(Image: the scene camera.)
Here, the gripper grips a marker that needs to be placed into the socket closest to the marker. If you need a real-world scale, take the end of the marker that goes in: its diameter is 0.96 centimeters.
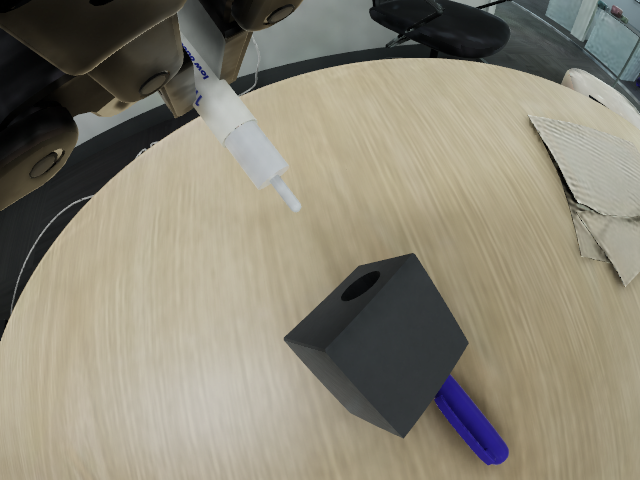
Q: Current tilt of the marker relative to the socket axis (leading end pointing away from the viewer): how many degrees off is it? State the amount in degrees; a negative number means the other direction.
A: -1.1
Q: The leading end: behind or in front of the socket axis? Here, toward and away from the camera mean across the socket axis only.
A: In front
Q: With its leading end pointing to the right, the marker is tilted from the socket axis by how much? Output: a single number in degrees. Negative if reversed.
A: 0.8
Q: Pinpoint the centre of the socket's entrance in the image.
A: (360, 285)
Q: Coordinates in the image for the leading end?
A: (299, 211)
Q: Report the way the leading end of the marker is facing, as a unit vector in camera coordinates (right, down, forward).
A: [0.60, 0.79, 0.10]
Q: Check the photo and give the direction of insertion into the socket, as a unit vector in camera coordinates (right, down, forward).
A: [0.59, 0.80, 0.12]
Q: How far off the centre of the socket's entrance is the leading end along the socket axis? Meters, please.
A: 0.0255 m
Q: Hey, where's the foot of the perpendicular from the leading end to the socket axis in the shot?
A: (303, 207)
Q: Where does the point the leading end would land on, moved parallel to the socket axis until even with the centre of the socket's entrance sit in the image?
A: (358, 291)
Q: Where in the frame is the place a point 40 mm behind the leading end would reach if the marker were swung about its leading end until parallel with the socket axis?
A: (210, 91)
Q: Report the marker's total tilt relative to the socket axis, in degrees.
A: 1.4 degrees
